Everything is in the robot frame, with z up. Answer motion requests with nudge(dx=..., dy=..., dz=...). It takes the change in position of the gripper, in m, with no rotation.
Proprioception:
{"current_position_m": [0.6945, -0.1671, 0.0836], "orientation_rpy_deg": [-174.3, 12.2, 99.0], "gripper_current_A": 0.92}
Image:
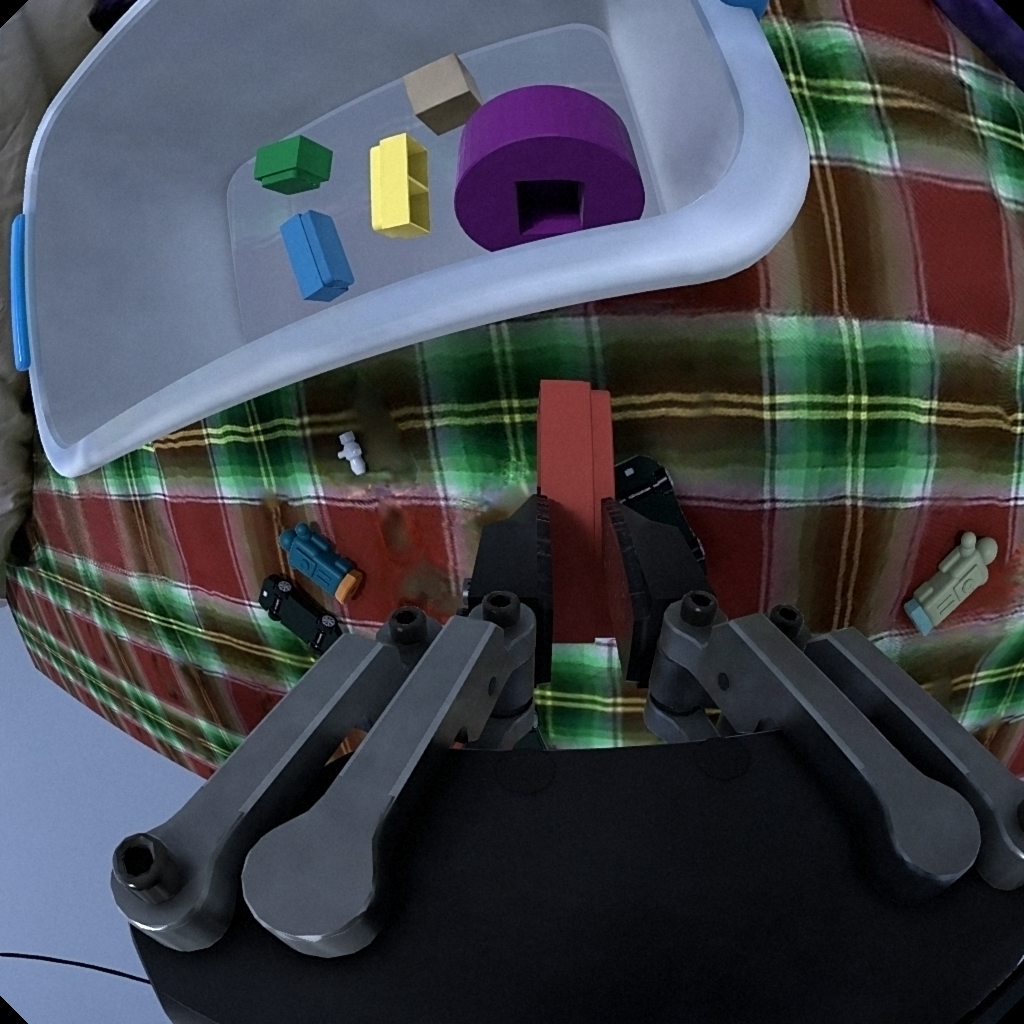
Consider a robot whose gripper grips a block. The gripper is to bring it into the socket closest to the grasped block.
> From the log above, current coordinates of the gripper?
[0.6945, -0.1671, 0.0836]
